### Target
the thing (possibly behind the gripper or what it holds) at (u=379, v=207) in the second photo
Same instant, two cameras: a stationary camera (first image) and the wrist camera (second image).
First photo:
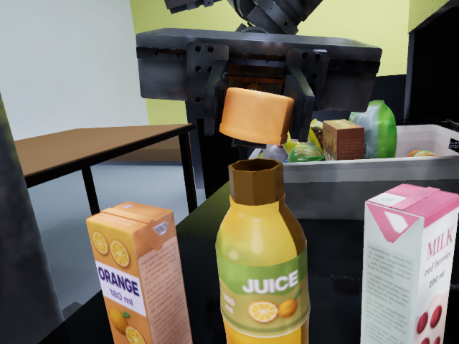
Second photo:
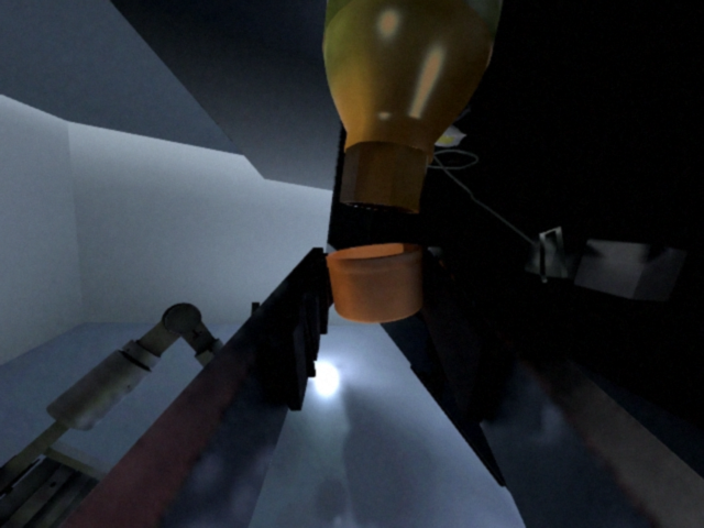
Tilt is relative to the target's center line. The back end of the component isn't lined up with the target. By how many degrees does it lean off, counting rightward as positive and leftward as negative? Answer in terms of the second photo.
+14°

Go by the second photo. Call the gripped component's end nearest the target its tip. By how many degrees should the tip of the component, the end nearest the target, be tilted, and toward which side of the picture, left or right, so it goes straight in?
14° to the right

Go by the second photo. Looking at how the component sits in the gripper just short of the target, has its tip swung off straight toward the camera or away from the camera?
Its tip has swung 2° toward the camera.

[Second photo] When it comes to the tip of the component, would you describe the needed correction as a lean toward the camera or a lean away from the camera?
Away
